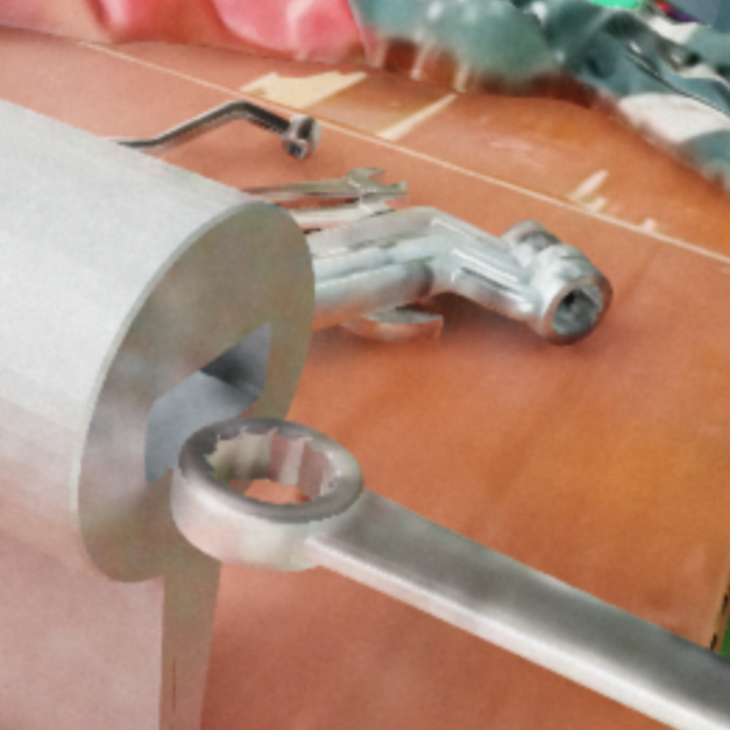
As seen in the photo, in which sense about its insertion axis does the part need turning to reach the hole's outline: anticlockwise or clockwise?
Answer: anticlockwise
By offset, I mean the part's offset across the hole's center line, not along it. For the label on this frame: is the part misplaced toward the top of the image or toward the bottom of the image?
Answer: Bottom
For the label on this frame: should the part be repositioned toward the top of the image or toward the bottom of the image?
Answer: Top
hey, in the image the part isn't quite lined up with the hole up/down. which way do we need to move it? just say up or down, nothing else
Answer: up
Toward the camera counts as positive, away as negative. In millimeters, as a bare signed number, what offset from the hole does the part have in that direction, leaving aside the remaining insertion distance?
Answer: 3.7
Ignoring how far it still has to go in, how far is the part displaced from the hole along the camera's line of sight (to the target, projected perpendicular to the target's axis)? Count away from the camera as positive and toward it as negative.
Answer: -3.7 mm
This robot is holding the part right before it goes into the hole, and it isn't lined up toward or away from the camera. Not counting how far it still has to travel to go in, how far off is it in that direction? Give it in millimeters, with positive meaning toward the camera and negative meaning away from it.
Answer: +3.7 mm
